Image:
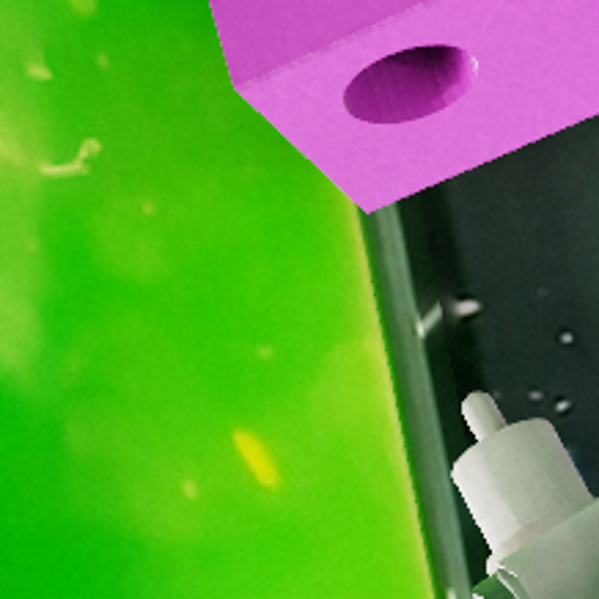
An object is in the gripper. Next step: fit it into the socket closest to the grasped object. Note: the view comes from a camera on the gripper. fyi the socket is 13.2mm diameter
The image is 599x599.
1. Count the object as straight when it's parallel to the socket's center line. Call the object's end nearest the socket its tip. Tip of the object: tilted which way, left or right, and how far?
10° to the left

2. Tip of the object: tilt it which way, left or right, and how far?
10° to the right

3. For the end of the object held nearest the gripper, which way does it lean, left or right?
right

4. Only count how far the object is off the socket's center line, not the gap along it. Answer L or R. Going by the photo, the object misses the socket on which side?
L

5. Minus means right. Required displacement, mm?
-3.3 mm

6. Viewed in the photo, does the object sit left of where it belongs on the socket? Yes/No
Yes
